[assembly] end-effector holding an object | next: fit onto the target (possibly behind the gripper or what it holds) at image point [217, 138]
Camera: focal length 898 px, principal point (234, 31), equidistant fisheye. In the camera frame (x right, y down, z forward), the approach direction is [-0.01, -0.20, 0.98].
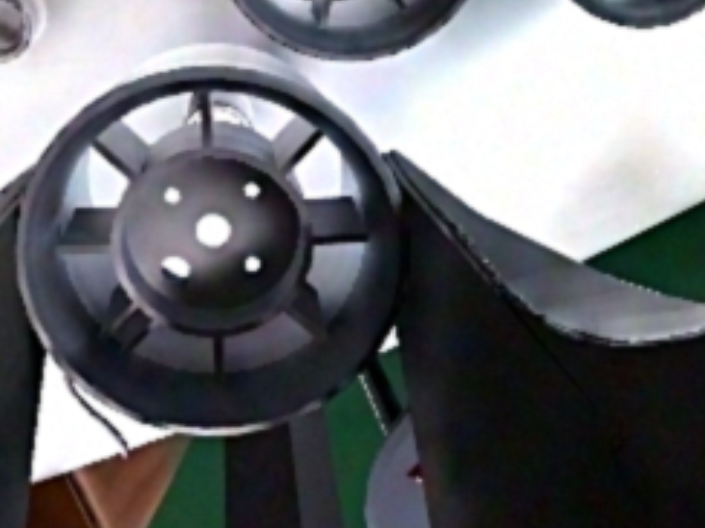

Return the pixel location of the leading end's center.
(214, 176)
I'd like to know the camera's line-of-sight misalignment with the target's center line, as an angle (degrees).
18
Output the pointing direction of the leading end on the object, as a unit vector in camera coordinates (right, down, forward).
[-0.01, -0.09, 1.00]
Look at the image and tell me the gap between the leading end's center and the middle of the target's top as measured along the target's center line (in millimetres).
41.3
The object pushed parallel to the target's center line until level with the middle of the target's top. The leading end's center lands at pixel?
(216, 115)
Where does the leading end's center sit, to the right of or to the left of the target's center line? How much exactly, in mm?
0.4 mm left
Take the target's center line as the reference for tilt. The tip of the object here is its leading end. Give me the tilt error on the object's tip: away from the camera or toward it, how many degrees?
Away from the camera, 6°
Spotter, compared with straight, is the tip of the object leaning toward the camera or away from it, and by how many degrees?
Away from the camera, 6°
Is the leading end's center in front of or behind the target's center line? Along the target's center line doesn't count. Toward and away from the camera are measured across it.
in front
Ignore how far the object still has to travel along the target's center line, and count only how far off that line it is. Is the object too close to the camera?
Yes.
